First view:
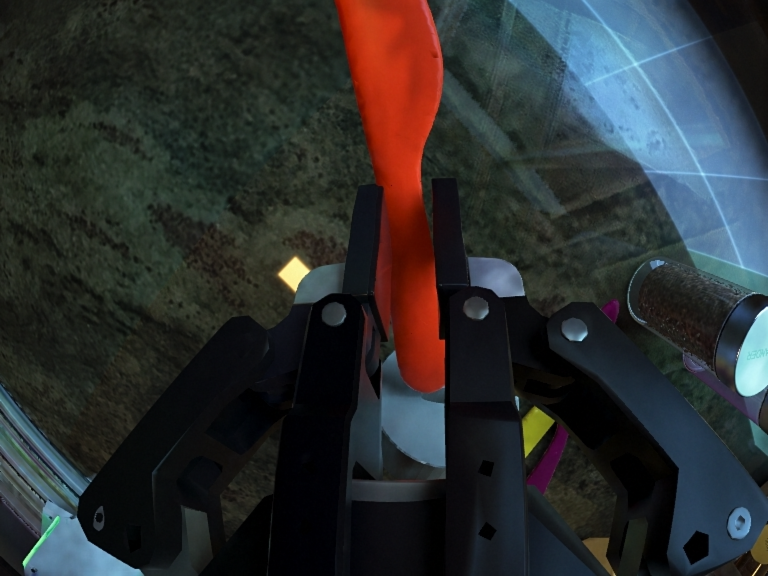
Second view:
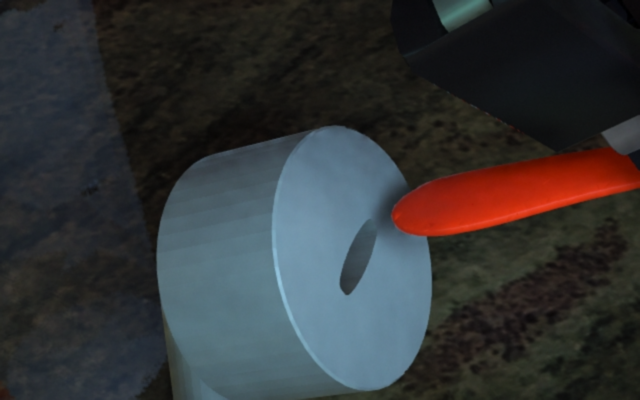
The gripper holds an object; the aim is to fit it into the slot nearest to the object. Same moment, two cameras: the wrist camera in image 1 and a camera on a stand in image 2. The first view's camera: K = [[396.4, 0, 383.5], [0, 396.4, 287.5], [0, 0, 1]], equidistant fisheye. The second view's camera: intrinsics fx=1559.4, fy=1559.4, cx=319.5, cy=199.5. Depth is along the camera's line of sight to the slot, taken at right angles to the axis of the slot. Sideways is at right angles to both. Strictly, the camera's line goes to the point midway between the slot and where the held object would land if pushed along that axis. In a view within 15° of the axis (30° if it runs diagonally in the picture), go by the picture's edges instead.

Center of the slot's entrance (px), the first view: [448, 395]
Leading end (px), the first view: [428, 391]
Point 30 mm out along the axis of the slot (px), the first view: [466, 357]
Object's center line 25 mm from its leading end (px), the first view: [422, 347]
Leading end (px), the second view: [391, 215]
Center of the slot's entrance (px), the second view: [358, 256]
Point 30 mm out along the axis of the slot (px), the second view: [466, 236]
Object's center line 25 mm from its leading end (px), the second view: [493, 195]
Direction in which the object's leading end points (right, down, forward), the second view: [-0.93, 0.19, 0.32]
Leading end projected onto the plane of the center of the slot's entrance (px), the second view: [366, 220]
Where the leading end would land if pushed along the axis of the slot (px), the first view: [425, 399]
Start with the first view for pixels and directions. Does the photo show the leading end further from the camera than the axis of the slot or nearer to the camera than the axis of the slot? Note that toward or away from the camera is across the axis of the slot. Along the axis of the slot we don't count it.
Nearer
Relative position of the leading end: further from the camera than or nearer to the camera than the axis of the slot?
Nearer
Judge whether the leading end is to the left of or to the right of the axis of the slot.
Left
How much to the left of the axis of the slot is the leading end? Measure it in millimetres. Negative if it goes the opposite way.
+8.1
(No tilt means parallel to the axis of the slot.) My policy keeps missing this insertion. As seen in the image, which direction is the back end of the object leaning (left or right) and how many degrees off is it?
Left, 17 degrees
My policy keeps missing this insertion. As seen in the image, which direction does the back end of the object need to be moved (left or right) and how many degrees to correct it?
Right, 17 degrees
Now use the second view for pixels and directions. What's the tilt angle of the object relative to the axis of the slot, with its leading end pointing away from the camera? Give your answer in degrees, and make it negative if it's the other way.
-18
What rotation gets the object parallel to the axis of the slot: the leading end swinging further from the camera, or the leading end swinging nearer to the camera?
Further
